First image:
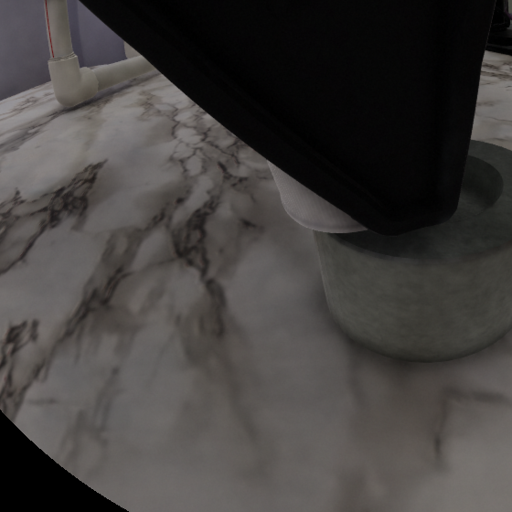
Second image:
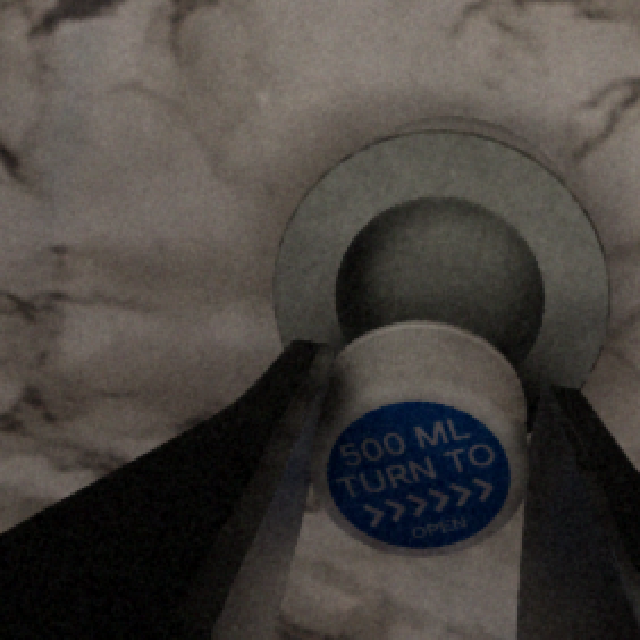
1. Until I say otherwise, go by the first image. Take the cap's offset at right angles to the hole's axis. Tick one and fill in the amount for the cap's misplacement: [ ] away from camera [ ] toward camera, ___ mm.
Toward camera, 6.1 mm
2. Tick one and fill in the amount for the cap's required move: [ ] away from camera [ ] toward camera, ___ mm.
Away from camera, 6.1 mm
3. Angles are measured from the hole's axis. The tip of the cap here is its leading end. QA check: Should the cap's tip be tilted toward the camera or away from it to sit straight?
The tip should be tilted 9° toward the camera.
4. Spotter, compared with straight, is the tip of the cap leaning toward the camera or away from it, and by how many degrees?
Away from the camera, 9°
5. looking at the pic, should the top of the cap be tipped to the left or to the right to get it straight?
right
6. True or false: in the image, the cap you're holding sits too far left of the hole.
True
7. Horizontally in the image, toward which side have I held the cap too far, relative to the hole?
The left.
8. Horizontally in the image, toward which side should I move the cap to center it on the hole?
The right.
